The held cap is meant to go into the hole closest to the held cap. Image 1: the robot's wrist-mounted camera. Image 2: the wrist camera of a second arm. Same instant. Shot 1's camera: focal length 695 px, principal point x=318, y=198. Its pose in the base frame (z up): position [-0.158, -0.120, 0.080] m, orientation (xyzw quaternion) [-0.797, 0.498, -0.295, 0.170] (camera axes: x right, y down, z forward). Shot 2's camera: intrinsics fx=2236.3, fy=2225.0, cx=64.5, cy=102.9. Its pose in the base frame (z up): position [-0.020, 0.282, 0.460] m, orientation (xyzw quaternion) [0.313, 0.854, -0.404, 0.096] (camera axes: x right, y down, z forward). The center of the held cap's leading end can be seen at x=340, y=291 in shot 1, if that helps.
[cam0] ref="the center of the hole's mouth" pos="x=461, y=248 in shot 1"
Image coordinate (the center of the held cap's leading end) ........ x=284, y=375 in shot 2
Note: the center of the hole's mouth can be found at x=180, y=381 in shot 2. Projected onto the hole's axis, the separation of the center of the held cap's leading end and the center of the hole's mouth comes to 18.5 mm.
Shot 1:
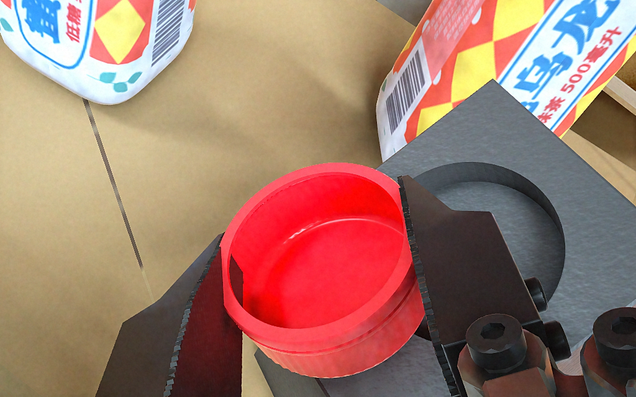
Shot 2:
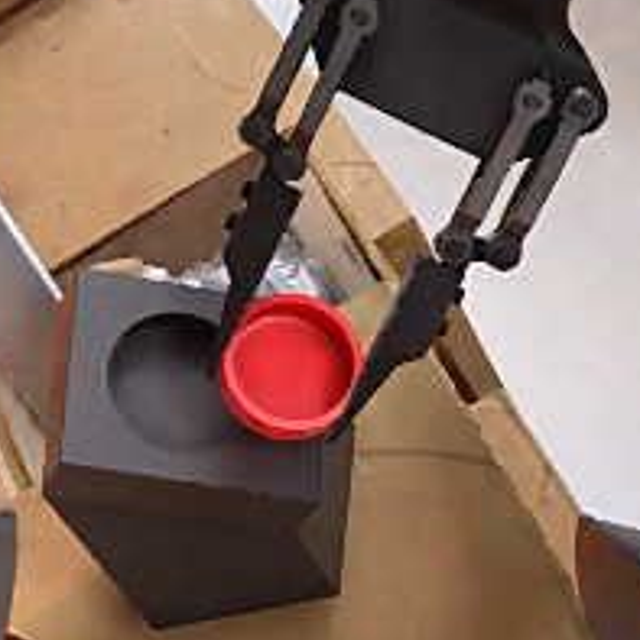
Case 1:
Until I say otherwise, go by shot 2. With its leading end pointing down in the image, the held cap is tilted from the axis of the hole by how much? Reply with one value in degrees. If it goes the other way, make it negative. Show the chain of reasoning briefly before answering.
Leading end at x=284, y=375
10 mm back along its center line: x=289, y=367
If it were straight, that would be at x=294, y=362
The difference has a component of 4.9 px down in the image
At about 3.27 px/mm, that's 4.9 / 3.27 = 1.5 mm
Its tail end leans asin(1.5 / 10) = 9° that way, so its leading end points up in the image
Answer: -9
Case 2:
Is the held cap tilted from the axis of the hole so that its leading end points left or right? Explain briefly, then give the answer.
Leading end at x=284, y=375
10 mm back along its center line: x=289, y=367
If it were straight, that would be at x=294, y=362
The difference has a component of 4.7 px left
At about 3.4 px/mm, that's 4.7 / 3.4 = 1.4 mm
Its tail end leans asin(1.4 / 10) = 8° that way, so its leading end points right
Answer: Right
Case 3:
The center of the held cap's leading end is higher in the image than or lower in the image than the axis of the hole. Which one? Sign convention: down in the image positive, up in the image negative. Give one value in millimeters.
3.4
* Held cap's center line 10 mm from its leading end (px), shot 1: x=325, y=266
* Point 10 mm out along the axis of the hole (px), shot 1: x=453, y=231
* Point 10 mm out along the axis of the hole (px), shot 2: x=188, y=368
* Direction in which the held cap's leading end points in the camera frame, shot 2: [-0.05, 0.34, 0.94]
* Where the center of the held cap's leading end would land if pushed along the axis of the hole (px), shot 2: x=267, y=397
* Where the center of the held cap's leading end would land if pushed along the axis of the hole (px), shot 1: x=365, y=316
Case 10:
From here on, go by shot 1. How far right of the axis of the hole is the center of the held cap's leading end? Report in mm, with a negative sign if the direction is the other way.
-22.9
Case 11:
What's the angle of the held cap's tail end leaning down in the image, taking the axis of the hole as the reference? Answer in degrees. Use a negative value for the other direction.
-12
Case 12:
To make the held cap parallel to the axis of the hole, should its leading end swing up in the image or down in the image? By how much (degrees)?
12° up
